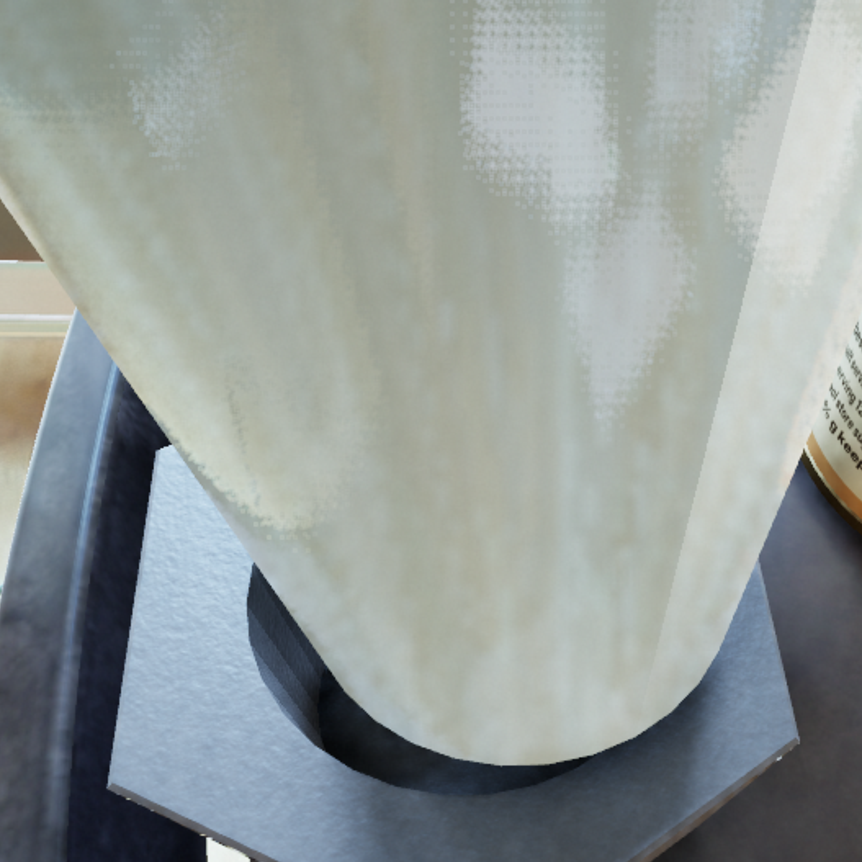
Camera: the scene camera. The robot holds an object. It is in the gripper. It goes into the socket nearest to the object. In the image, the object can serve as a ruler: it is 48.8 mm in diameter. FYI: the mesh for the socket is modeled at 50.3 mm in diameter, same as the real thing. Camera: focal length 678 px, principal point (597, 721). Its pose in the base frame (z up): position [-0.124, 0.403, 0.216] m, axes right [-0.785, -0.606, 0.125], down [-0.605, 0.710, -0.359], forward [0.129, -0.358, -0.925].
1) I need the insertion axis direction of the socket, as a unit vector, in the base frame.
[0.00, 0.00, -1.00]
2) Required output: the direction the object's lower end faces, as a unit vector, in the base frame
[-0.09, -0.03, -1.00]
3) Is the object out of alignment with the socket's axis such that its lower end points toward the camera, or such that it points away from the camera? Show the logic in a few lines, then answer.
Lower end at (523, 567)
30 mm back along its center line: (500, 328)
If it were straight, that would be at (533, 340)
The difference has a component of 11.0 px away from the camera
At about 9.69 px/mm, that's 11.0 / 9.69 = 1.1 mm
Its upper end leans asin(1.1 / 30) = 2° that way, so its lower end points toward the camera
So: toward
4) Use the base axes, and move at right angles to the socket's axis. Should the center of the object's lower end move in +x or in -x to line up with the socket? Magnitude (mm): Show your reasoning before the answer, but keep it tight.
Move right ≈ -6.2 mm, along [-0.75, -0.67, 0.00]
Move away from the camera ≈ -0.8 mm, along [0.67, -0.75, 0.00]
x: -6.2 × -0.75 + -0.8 × 0.67 = 4.1 mm
So: +x, 4.1 mm
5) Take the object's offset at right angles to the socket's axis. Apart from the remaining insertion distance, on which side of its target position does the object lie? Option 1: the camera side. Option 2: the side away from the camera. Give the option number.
2
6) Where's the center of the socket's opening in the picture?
(471, 590)
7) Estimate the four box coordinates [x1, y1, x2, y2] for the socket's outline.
[247, 427, 677, 795]
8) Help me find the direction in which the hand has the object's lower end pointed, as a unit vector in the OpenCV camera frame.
[-0.04, 0.39, 0.92]
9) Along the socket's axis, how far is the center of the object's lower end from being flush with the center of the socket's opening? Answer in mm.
3.9 mm
